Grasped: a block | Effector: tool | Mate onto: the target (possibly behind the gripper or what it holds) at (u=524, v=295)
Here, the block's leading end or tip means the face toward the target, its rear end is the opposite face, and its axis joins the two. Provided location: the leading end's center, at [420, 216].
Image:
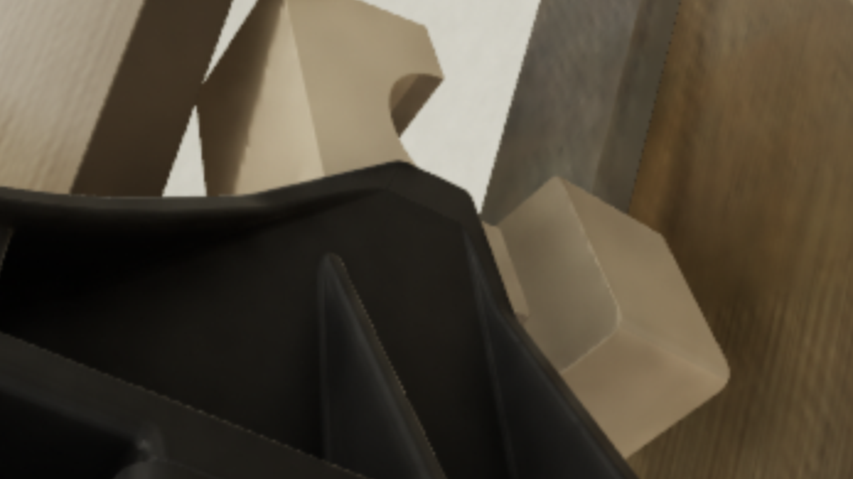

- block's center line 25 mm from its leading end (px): [278, 170]
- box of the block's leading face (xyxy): [339, 25, 532, 448]
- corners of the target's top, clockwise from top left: [437, 272], [556, 171], [627, 323], [489, 429]
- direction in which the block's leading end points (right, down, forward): [0.86, 0.34, 0.38]
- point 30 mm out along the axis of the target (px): [392, 230]

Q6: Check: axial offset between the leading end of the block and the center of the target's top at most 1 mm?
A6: no
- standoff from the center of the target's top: 23.2 mm
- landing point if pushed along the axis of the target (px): [519, 266]

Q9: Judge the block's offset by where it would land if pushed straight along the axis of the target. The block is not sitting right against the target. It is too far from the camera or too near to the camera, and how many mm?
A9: Too far from the camera, by 3.6 mm.

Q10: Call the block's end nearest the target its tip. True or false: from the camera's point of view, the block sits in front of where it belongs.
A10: False

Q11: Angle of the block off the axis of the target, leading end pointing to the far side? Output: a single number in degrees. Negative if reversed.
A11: -9

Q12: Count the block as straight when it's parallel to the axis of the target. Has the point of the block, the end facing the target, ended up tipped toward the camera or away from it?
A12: Toward the camera

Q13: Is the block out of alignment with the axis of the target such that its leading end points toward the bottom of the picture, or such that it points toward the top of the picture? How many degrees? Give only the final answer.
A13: up, 8°

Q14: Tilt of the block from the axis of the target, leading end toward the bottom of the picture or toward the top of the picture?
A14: up
